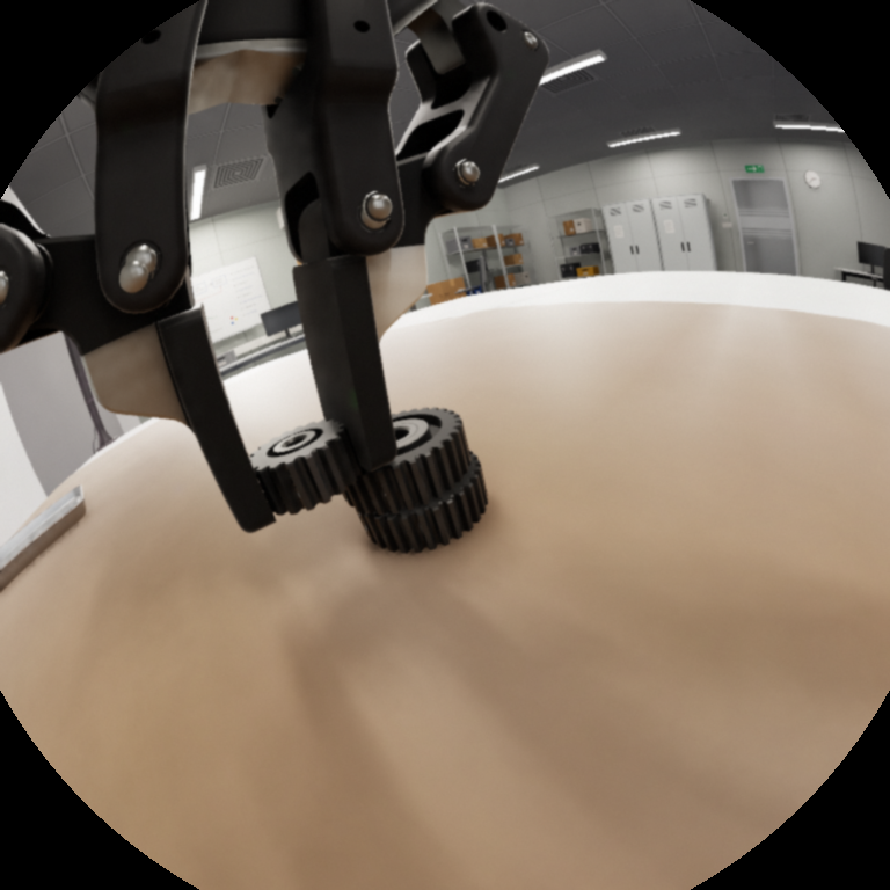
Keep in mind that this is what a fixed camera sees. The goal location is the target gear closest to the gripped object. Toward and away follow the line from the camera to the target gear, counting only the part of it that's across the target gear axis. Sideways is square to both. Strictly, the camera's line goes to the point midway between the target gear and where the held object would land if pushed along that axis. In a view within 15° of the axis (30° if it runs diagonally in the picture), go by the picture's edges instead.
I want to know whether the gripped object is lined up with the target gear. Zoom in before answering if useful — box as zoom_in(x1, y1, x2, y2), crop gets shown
zoom_in(100, 250, 590, 740)
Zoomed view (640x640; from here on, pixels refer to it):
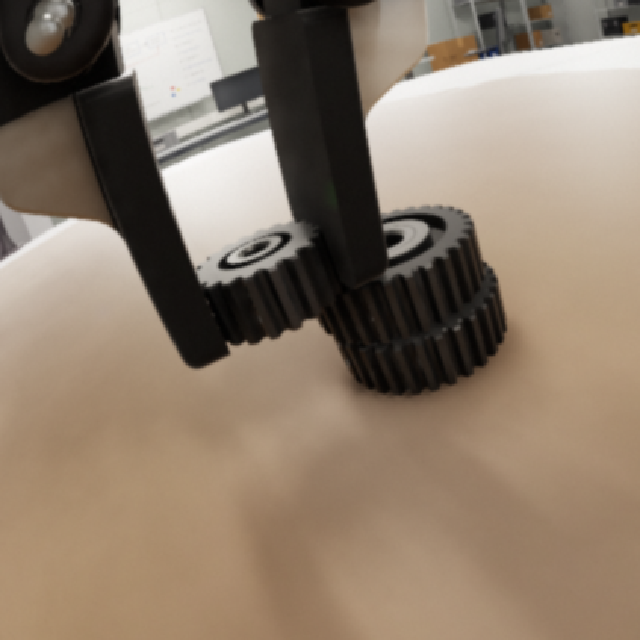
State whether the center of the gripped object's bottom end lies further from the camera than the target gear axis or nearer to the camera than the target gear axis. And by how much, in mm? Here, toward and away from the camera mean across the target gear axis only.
9.4 mm nearer
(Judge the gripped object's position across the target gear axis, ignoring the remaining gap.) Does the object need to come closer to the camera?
No.
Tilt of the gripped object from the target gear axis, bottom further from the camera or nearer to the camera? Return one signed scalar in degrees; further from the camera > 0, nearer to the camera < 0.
-0.8
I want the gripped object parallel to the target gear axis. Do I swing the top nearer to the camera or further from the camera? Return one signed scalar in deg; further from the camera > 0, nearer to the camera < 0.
-0.8
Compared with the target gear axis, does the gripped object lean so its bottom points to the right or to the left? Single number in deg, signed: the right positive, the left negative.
-1.3
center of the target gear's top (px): x=383, y=240
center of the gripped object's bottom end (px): x=277, y=304
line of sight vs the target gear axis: 69.0 degrees
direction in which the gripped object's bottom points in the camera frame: [0.23, 0.89, 0.41]
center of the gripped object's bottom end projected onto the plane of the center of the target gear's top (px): x=278, y=306
